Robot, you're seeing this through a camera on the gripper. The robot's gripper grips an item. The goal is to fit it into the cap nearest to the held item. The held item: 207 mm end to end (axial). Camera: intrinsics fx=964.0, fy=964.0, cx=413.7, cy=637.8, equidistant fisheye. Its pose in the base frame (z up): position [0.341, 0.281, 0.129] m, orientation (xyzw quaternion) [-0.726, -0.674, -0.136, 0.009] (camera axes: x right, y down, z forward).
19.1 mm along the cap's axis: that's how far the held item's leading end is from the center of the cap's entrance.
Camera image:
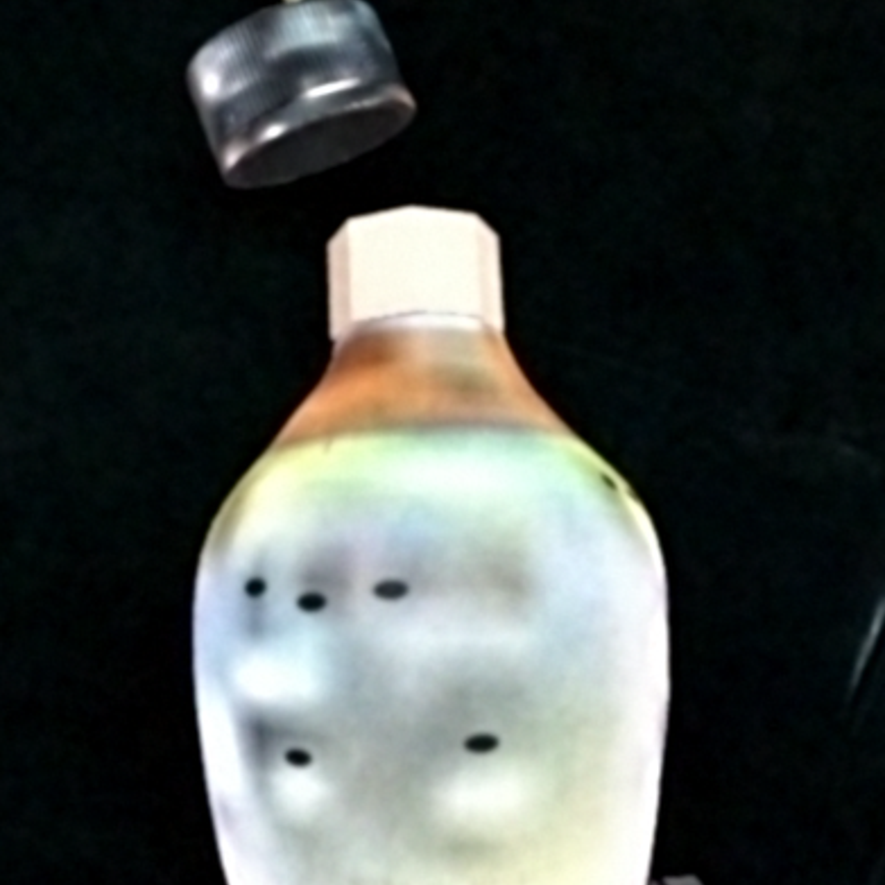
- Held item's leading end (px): (412, 238)
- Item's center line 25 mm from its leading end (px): (419, 397)
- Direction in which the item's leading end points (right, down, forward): [-0.04, -1.00, -0.06]
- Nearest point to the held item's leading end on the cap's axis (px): (363, 256)
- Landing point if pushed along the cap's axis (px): (368, 126)

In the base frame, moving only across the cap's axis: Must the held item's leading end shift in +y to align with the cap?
No

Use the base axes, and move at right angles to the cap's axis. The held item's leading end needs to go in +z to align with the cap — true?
No

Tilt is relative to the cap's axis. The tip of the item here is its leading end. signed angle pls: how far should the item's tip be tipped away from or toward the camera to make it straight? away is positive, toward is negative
-13°

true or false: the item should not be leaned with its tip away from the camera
true

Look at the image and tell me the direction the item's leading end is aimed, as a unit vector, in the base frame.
[-0.99, 0.04, -0.12]

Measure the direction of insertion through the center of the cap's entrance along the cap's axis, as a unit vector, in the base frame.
[-0.95, -0.31, 0.01]

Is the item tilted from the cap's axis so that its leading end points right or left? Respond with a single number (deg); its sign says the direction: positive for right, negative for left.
17

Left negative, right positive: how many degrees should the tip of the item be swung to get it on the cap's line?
-17°
